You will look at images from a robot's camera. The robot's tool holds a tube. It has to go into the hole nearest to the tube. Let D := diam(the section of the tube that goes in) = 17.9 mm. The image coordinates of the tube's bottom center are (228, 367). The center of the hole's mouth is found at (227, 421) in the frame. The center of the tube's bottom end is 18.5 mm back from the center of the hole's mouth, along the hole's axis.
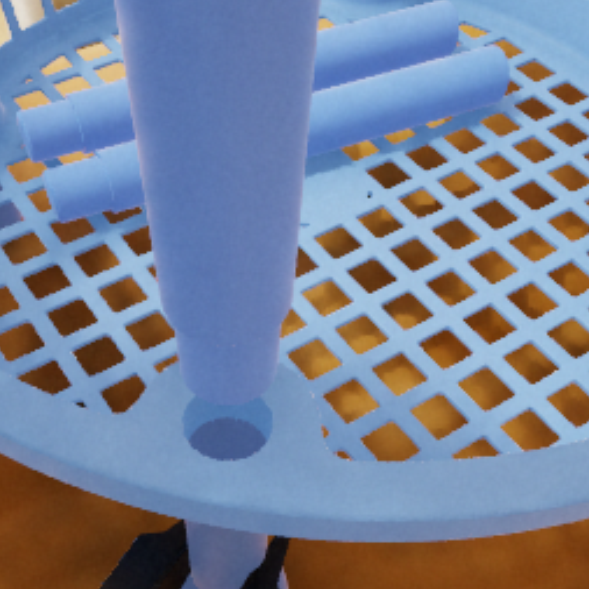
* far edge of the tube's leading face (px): (229, 328)
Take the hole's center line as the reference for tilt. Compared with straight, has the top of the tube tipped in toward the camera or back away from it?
It has tipped 3 degrees in toward the camera.
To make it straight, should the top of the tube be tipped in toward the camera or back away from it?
It should be tipped 3 degrees back away from the camera.
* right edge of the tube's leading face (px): (277, 366)
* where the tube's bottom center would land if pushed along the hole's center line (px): (228, 423)
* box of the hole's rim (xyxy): [182, 385, 272, 460]
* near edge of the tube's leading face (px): (228, 408)
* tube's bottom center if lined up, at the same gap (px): (227, 365)
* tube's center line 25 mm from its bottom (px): (226, 270)
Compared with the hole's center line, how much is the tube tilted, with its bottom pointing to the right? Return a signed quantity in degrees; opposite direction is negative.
+1
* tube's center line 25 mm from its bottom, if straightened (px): (229, 264)
